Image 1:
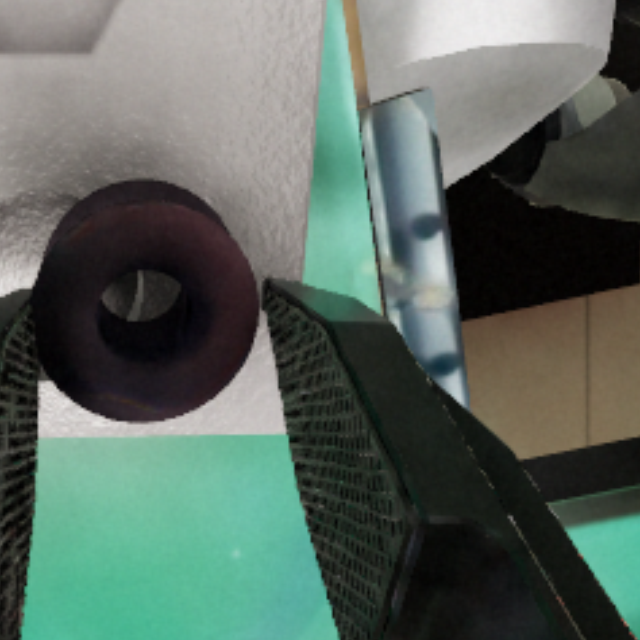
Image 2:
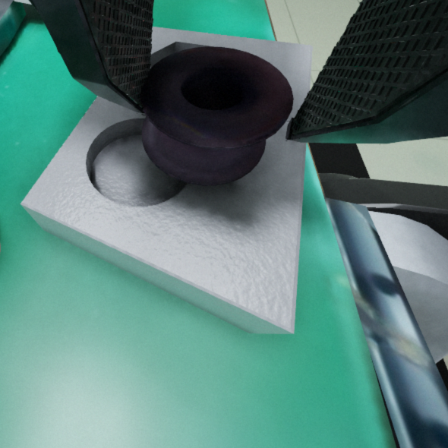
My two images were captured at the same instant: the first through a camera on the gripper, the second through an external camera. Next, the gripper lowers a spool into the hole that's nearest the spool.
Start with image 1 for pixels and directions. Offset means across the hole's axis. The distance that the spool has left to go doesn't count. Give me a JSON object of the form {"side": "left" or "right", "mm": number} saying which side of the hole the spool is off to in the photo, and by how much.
{"side": "right", "mm": 16.4}

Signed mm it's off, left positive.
-16.4 mm

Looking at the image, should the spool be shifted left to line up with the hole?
Yes

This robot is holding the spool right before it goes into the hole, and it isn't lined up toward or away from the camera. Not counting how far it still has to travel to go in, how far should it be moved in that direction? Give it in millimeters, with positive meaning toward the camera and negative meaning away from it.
-5.8 mm

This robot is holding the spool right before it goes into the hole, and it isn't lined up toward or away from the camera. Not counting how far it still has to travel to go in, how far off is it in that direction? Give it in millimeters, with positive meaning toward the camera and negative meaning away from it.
+5.8 mm
